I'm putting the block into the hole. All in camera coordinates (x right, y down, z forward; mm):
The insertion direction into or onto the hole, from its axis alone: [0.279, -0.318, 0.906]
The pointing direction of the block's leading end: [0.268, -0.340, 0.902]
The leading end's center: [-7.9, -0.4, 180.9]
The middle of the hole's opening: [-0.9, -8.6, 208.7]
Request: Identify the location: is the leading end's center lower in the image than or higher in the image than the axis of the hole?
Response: higher
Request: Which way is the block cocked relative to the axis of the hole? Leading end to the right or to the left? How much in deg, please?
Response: 0.6 degrees left
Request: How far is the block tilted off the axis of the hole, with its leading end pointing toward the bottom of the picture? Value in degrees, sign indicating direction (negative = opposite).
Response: -1.2
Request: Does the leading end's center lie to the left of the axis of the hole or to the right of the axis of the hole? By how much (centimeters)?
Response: 0.13 cm right
